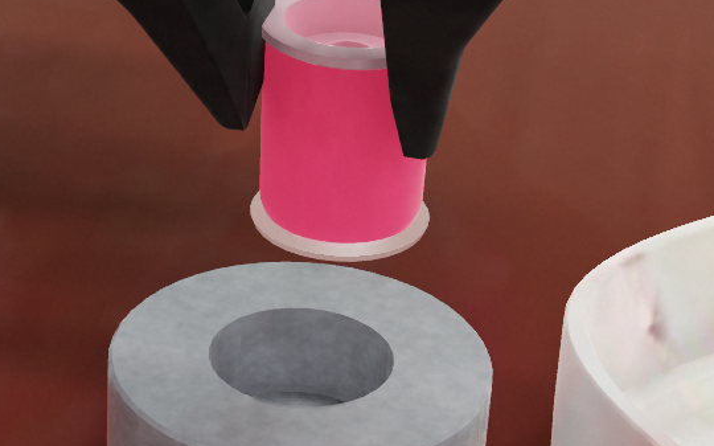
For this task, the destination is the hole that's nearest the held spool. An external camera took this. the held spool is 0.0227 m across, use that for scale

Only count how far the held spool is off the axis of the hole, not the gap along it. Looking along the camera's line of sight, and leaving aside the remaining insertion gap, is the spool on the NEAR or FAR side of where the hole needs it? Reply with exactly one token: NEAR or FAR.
NEAR

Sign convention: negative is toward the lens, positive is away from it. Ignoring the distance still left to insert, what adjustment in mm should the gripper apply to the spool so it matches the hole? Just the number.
1.1

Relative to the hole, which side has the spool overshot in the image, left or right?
Right

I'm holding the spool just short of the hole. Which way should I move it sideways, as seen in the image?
Left.
